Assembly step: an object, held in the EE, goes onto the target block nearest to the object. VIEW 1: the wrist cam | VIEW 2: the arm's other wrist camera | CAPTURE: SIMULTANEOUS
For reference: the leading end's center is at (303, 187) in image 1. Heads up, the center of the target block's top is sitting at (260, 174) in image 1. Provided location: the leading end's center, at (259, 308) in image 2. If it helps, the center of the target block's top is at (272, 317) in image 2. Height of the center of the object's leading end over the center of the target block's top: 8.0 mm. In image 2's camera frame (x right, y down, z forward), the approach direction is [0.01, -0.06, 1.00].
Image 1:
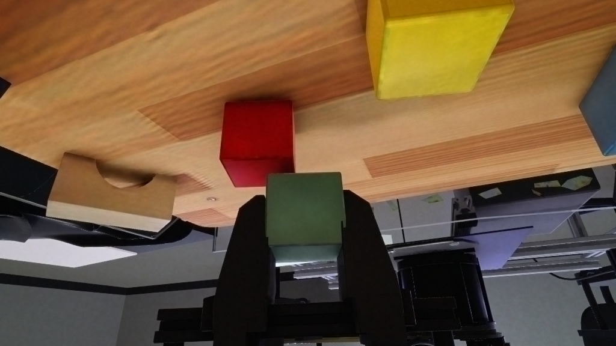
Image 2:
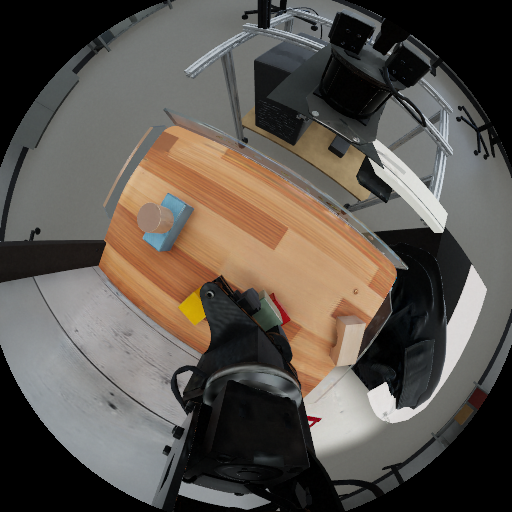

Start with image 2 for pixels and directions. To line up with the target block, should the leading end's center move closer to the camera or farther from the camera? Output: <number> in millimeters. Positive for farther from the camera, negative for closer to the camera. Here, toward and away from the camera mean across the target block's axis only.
15.3
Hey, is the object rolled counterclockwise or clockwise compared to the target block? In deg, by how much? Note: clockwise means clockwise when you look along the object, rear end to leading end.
2° clockwise
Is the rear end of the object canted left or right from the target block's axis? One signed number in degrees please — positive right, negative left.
-1
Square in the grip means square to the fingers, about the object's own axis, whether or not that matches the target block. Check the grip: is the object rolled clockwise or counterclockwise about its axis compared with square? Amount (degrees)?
1° clockwise
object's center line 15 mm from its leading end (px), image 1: (304, 221)
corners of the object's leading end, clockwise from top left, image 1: (265, 173), (341, 171), (334, 199), (271, 201)
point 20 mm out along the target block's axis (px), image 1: (259, 217)
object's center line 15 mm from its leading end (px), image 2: (259, 314)
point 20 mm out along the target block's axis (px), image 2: (273, 325)
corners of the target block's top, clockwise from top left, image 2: (252, 314), (275, 299), (291, 320), (268, 335)
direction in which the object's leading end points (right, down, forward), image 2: [0.02, -0.06, 1.00]
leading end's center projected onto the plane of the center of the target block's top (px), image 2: (259, 305)
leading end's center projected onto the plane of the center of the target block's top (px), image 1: (303, 170)
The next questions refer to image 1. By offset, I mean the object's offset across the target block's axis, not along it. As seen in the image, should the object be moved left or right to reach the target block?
Left
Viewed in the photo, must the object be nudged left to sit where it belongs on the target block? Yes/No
Yes
